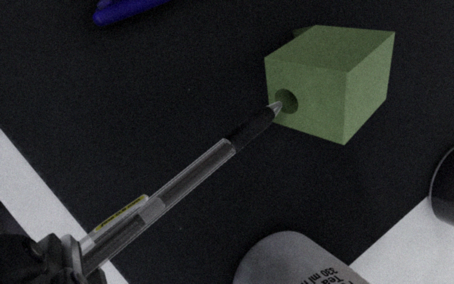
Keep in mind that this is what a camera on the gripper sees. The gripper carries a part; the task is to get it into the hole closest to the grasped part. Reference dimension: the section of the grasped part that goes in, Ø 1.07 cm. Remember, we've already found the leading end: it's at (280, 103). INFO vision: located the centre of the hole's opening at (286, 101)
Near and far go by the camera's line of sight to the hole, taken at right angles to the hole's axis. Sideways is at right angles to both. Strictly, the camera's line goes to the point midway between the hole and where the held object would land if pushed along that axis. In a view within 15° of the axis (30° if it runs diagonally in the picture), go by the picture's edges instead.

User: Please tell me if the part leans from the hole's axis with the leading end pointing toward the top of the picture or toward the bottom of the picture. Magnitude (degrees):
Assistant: 1° up
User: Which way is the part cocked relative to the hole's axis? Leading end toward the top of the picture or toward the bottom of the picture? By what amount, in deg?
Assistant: 1° up
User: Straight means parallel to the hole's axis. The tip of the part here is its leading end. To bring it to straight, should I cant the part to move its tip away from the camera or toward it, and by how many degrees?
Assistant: Tip away from the camera, 9°
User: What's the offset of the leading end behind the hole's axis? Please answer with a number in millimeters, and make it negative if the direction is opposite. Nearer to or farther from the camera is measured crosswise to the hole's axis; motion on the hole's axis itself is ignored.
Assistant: 1
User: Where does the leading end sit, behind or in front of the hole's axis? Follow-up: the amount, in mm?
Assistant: 1 mm behind
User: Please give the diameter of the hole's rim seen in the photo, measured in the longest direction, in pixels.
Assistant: 28
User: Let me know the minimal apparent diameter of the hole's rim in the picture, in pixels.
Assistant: 20
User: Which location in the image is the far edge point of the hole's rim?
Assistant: (278, 107)
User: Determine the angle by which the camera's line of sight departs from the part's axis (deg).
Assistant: 55
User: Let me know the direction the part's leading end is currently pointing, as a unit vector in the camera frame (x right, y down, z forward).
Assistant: [0.72, -0.58, 0.39]
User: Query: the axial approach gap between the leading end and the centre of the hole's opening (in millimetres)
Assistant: 4
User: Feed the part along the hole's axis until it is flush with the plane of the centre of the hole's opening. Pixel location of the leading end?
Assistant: (284, 100)
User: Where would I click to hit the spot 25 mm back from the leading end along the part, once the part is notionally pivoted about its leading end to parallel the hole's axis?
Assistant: (252, 126)
